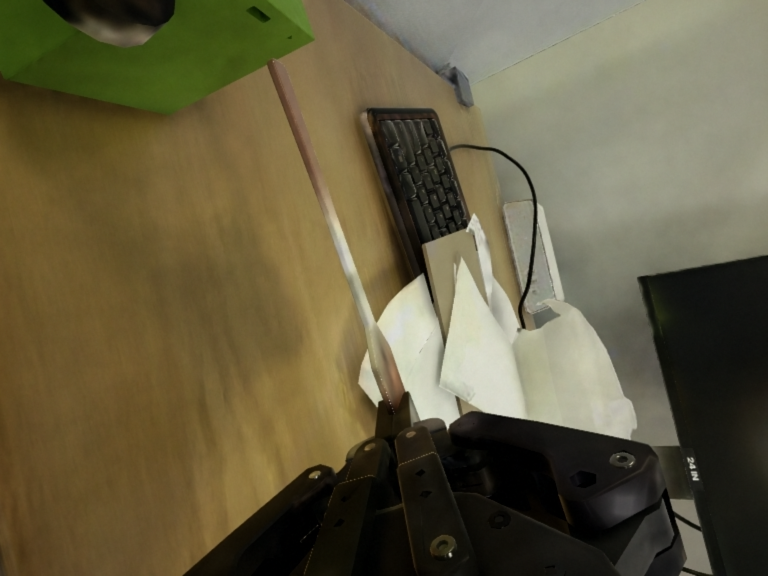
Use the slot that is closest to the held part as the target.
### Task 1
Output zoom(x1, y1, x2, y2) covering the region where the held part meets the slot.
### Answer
zoom(180, 0, 390, 210)
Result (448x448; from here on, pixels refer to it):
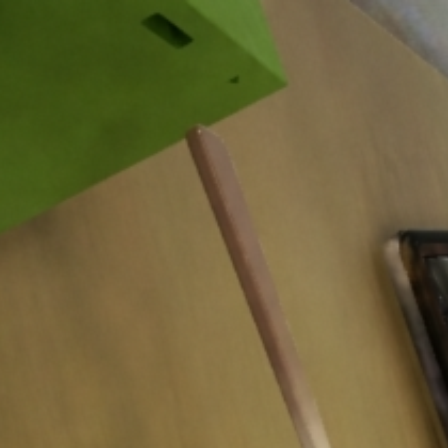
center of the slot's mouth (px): (168, 31)
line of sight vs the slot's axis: 63°
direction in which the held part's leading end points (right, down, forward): [-0.33, -0.93, -0.15]
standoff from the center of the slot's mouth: 15 mm
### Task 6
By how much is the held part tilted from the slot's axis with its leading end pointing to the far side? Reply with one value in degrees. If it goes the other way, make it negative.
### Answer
-1
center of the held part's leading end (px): (202, 131)
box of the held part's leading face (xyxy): [180, 118, 224, 143]
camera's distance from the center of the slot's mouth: 18.3 cm
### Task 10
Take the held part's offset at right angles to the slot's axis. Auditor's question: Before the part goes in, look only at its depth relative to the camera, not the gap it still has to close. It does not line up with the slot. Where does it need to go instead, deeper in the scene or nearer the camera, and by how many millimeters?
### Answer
Nearer the camera, 3 mm
